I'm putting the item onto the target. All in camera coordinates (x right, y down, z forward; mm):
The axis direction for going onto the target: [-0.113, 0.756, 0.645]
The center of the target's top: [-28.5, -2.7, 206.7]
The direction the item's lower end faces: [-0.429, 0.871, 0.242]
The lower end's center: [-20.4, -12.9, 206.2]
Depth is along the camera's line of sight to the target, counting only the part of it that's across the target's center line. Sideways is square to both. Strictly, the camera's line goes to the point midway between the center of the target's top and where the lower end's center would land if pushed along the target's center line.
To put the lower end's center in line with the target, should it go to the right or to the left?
Left
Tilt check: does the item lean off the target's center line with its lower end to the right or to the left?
Left
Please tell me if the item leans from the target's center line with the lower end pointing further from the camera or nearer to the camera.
Nearer
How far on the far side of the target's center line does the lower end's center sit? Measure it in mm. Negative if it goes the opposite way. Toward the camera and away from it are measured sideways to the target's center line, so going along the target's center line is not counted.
5.8
